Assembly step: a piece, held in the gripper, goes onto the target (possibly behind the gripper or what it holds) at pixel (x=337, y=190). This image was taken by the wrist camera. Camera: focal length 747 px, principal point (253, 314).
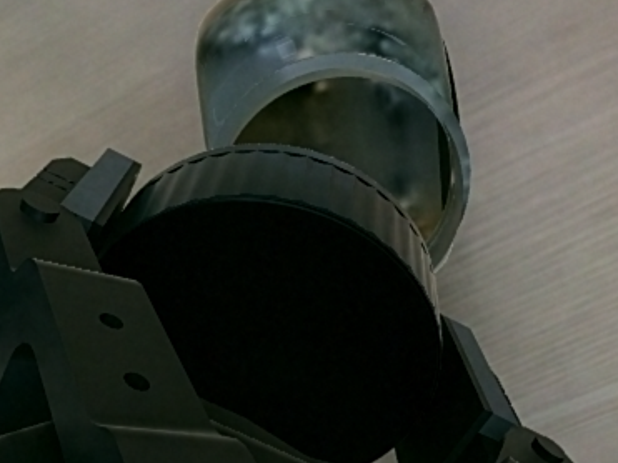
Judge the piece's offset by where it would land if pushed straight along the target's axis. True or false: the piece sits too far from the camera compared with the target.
True
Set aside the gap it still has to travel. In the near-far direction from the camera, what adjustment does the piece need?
Move it nearer the camera.
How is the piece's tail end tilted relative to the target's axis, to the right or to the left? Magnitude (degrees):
left, 7°
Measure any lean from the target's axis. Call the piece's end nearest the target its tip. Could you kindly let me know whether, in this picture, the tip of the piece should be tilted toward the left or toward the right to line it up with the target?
The tip should be tilted toward the left.
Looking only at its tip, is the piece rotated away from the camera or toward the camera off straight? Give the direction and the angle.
Toward the camera, 6°
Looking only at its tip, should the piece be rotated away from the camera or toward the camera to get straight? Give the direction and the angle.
Away from the camera, 6°
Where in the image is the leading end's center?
(265, 299)
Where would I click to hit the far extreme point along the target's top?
(351, 307)
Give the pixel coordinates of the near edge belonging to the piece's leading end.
(233, 144)
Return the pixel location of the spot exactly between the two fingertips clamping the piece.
(271, 283)
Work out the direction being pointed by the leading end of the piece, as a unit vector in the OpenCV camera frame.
[0.10, -0.57, 0.82]
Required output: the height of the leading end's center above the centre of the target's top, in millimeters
41 mm
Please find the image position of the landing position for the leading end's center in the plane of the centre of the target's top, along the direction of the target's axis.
(264, 223)
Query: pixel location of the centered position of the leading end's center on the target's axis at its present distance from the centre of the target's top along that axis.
(358, 260)
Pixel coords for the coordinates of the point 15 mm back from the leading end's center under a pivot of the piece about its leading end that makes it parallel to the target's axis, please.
(266, 338)
